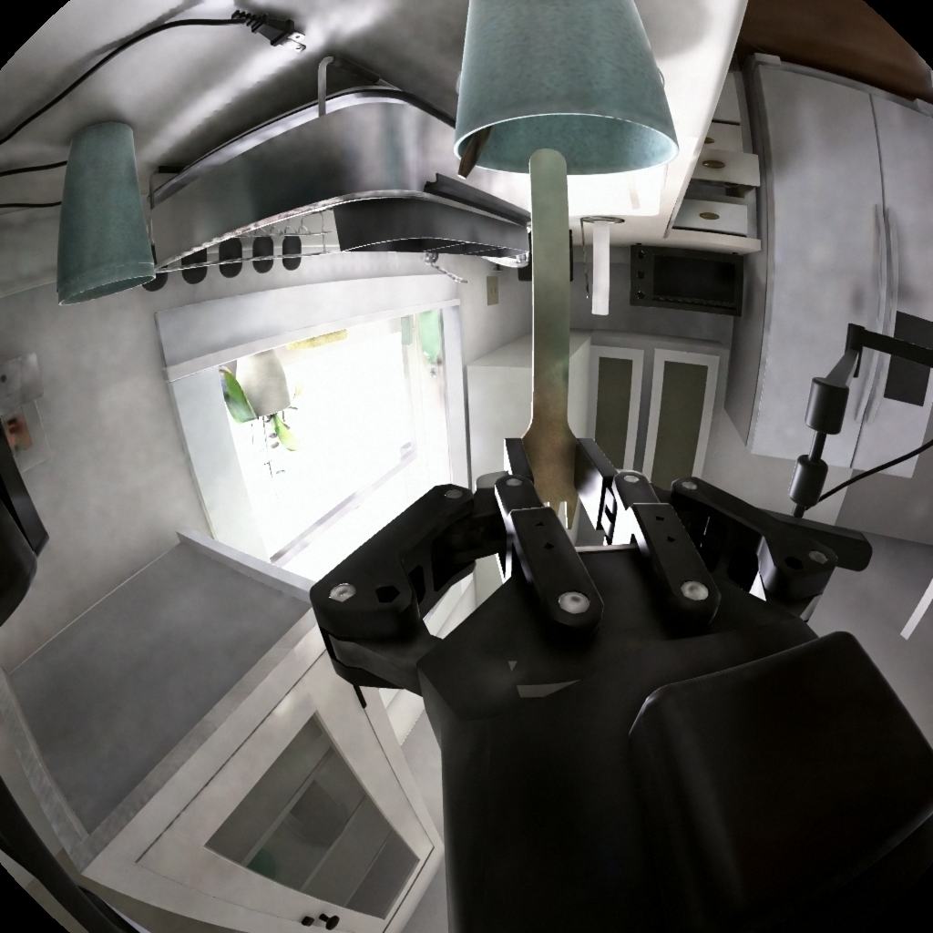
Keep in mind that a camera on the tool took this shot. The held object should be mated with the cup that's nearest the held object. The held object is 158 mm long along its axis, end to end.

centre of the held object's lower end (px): [547, 149]
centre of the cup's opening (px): [566, 151]
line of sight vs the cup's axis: 72.9 degrees
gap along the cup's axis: 2.0 mm
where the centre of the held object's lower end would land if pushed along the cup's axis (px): [546, 145]
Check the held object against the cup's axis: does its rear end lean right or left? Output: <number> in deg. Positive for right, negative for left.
-0.4
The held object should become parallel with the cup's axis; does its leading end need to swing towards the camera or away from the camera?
towards
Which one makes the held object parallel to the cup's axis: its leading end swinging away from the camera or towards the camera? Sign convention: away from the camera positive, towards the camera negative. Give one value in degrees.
-4.1
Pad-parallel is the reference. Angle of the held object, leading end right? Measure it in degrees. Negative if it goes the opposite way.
0.3
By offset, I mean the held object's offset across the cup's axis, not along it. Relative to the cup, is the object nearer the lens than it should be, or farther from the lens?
Nearer
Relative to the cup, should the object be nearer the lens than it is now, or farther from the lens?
Farther
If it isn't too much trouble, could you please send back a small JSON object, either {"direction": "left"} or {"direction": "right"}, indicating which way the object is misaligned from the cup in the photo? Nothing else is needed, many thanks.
{"direction": "left"}
